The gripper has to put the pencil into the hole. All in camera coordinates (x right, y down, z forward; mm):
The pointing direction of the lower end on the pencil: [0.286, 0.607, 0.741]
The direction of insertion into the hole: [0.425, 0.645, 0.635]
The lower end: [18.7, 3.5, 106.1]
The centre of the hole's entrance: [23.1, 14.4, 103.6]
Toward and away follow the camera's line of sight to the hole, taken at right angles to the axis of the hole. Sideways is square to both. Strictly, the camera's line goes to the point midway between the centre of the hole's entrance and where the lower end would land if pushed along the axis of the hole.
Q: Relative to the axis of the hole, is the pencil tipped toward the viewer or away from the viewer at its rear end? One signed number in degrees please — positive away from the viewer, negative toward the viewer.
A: -8
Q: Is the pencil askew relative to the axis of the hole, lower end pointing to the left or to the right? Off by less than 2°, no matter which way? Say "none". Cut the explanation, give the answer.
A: left
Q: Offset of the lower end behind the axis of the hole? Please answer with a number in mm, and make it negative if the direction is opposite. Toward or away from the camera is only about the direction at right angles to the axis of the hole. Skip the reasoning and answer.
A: 10
